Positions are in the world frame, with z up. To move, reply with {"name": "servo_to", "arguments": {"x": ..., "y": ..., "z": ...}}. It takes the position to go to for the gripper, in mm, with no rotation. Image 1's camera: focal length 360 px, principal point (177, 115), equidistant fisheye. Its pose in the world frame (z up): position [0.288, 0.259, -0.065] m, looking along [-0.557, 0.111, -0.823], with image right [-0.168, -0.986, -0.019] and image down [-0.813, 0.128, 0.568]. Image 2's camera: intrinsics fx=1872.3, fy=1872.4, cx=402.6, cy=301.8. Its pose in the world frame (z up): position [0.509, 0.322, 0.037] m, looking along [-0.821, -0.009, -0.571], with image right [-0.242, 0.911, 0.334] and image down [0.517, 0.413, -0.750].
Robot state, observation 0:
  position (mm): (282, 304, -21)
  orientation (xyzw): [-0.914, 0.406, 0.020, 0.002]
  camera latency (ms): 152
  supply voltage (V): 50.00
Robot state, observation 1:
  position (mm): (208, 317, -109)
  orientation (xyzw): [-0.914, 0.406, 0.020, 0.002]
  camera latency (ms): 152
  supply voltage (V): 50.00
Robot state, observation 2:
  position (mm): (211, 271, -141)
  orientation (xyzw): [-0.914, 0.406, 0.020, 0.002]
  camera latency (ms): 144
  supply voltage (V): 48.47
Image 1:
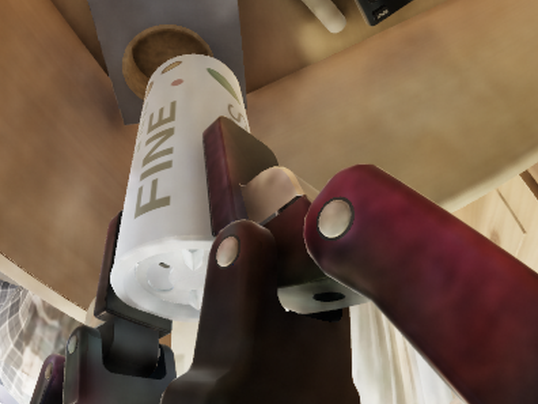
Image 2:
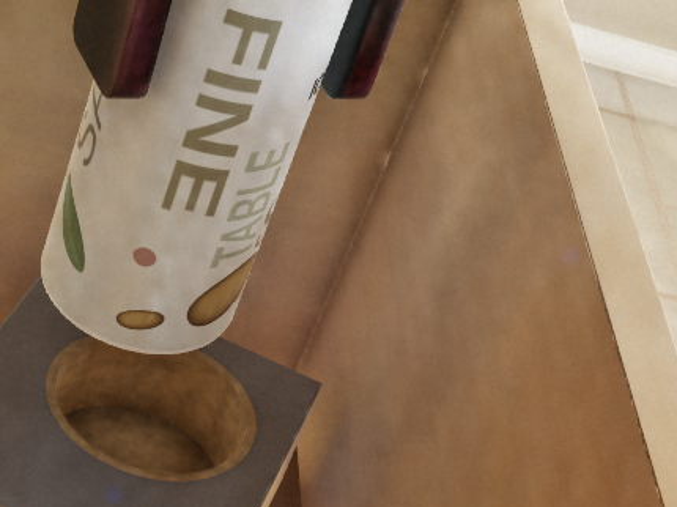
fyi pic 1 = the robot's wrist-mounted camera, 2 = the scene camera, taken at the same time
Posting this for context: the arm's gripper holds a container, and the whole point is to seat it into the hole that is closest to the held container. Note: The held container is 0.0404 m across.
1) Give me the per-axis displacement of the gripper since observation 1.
(3, -46, -32)

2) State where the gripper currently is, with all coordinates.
(211, 271, -141)
